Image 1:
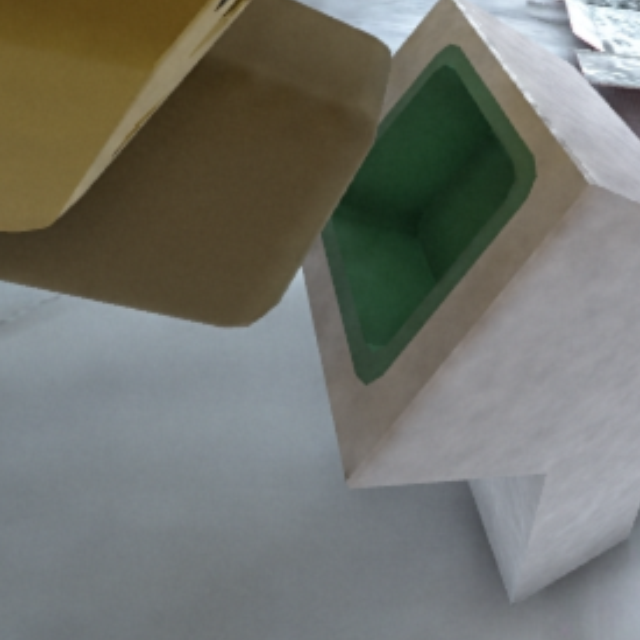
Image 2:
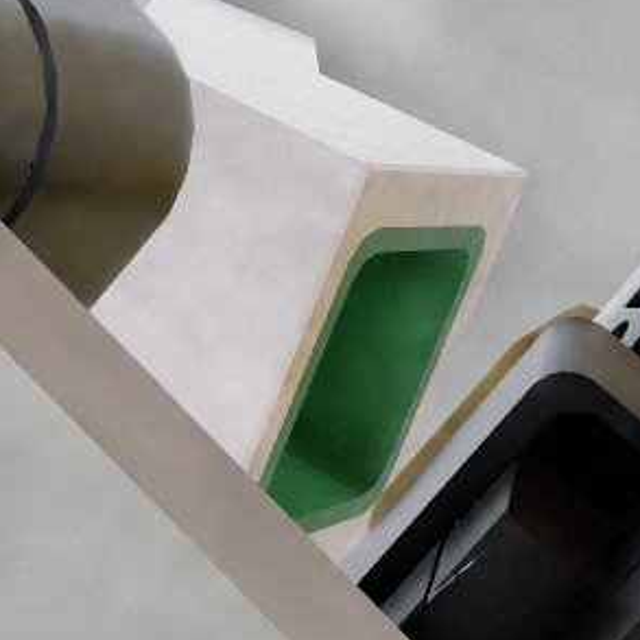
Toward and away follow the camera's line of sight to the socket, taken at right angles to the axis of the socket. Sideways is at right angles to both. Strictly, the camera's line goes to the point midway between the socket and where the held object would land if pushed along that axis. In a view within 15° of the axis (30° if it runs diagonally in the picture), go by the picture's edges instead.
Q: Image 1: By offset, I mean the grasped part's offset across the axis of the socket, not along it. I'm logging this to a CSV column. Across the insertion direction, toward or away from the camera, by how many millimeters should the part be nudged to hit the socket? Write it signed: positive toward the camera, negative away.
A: -3.7
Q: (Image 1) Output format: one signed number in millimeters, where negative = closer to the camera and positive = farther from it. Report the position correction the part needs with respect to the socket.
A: 3.7
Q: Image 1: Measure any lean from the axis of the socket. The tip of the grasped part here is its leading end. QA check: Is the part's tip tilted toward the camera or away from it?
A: The tip is tilted 21° toward the camera.
